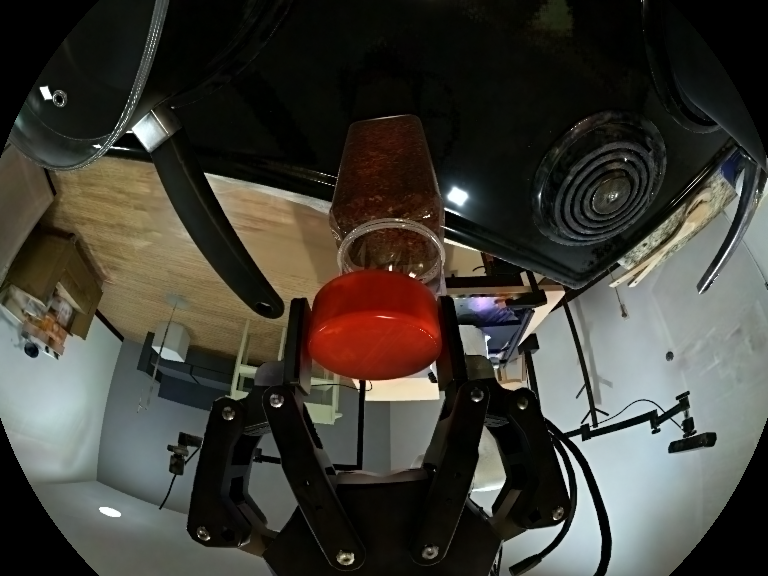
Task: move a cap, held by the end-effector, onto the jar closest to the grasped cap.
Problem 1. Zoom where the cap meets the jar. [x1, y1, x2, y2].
[290, 200, 580, 490]
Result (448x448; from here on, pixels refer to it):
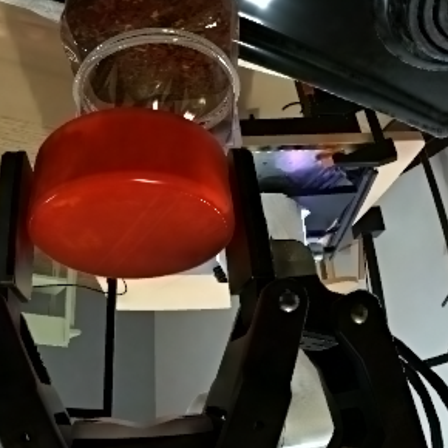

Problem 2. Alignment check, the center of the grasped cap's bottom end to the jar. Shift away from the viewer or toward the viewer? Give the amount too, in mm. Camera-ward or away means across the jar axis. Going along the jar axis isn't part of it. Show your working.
Leading end at (130, 175), jar at (157, 151)
Gap along the axis ≈ 7.1 mm
Pushed straight on, it lands at (130, 154)
Its miss has a component of 3.1 px away from the viewer
Scale that way ≈ 1.74 px/mm
Offset = 3.1 / 1.74 = 1.8 mm
=> 1.8 mm toward

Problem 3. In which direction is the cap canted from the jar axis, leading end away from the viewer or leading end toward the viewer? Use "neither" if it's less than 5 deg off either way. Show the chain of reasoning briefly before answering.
If it were straight, the cap would be seen about 62° from end-on
It's seen about 53° from end-on
Its back end leans 62 - 53 = 9° toward the viewer, so its leading end points away from the viewer
=> Away

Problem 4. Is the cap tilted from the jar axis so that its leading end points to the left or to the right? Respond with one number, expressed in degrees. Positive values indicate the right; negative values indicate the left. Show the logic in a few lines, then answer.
Leading end at (130, 175)
20 mm back along its center line: (130, 235)
If it were straight, that would be at (129, 239)
The difference has a component of 1.0 px to the right
At about 3.72 px/mm, that's 1.0 / 3.72 = 0.3 mm
Its back end leans asin(0.3 / 20) = 1° that way, so its leading end points to the left
=> -1

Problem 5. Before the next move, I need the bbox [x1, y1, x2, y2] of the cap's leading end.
[34, 106, 226, 223]

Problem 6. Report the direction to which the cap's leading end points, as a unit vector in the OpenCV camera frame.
[-0.02, -0.74, 0.67]
